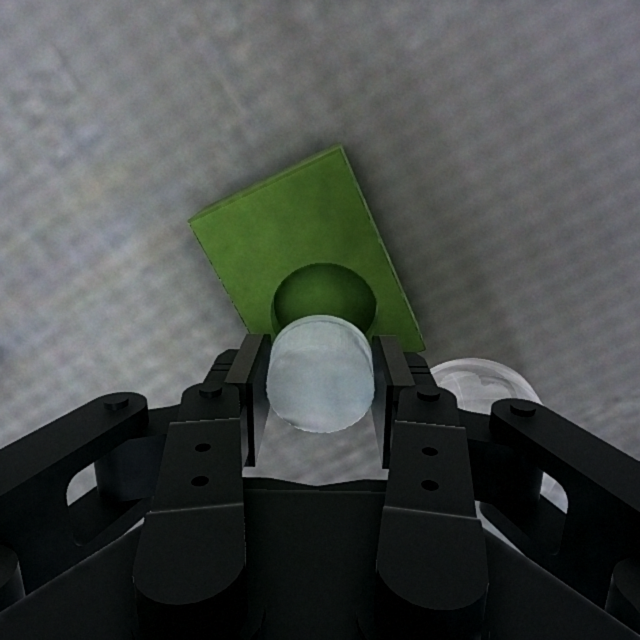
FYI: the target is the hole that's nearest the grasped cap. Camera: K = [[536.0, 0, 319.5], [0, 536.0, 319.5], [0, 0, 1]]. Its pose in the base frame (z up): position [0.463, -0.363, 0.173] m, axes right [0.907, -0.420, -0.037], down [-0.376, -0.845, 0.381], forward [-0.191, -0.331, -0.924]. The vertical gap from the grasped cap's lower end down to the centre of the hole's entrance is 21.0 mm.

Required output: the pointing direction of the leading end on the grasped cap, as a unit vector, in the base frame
[0.04, 0.10, -0.99]
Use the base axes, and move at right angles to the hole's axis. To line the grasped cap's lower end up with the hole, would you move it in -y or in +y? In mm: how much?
5 mm +y
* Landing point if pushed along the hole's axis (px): [323, 332]
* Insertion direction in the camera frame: [0.04, -0.38, 0.92]
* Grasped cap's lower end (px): [321, 360]
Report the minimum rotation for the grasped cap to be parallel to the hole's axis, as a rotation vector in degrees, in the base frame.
[-6, 2, 0]
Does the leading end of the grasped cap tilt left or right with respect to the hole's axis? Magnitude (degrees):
1° left
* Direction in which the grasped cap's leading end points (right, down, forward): [0.03, -0.48, 0.88]
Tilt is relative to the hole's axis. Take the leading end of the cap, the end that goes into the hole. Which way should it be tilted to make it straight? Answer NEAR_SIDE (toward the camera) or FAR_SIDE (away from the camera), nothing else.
FAR_SIDE
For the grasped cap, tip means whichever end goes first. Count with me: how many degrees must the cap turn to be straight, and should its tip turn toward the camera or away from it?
6 degrees, away from the camera.
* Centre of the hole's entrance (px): [323, 315]
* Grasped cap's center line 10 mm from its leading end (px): [320, 379]
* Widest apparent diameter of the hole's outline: 108 px
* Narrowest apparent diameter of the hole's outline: 101 px
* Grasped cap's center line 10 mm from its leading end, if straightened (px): [319, 376]
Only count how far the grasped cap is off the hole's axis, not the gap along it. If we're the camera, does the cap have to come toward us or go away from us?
toward us
